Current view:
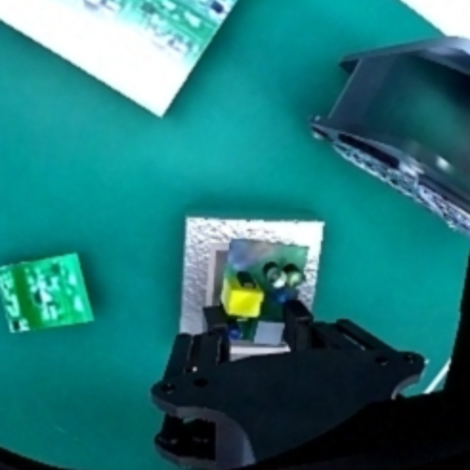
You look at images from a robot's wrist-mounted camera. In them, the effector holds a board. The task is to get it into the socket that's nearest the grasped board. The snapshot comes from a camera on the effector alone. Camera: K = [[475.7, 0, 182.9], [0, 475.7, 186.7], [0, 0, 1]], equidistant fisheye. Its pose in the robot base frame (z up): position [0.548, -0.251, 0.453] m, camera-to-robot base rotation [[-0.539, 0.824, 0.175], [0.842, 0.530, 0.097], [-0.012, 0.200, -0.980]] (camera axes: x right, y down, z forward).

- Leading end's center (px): (260, 292)
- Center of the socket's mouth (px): (253, 301)
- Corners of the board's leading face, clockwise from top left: (230, 237), (308, 246), (286, 342), (212, 336)
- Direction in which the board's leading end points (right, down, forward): [-0.08, -0.16, 0.98]
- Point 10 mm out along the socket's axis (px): (255, 310)
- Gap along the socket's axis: 1.4 cm
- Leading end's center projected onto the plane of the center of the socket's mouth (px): (256, 280)
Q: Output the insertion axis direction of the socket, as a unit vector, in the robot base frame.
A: [0.00, 0.00, -1.00]
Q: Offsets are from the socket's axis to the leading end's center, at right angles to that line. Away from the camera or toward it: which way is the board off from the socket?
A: toward
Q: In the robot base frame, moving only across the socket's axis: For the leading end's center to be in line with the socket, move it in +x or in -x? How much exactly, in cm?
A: +x, 1.0 cm
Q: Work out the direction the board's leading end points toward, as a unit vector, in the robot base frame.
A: [0.08, -0.05, -1.00]
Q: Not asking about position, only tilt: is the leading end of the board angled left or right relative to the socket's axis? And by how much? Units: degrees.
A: Left, 5.5 degrees
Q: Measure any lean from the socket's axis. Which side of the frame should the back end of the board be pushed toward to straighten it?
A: Left
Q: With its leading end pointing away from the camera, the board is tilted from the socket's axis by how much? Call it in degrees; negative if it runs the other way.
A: 0.4
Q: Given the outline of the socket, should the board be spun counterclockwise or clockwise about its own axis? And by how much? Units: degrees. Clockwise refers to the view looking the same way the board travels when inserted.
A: Counterclockwise, 6.0 degrees
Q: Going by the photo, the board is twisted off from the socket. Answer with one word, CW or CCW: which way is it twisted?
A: CW
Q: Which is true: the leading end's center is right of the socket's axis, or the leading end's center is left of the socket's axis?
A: Right
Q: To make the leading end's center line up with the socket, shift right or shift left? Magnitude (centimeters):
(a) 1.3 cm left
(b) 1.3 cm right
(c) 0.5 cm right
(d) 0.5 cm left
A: d
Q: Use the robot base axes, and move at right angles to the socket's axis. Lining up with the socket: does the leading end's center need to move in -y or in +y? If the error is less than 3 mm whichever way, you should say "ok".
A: +y
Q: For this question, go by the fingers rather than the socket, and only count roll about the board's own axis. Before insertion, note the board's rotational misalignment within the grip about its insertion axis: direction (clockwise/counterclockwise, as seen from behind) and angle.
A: Clockwise, 10.1°
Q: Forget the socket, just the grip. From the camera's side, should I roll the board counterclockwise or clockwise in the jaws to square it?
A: counterclockwise
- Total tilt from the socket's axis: 5.5 degrees
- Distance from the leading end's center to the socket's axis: 1.1 cm
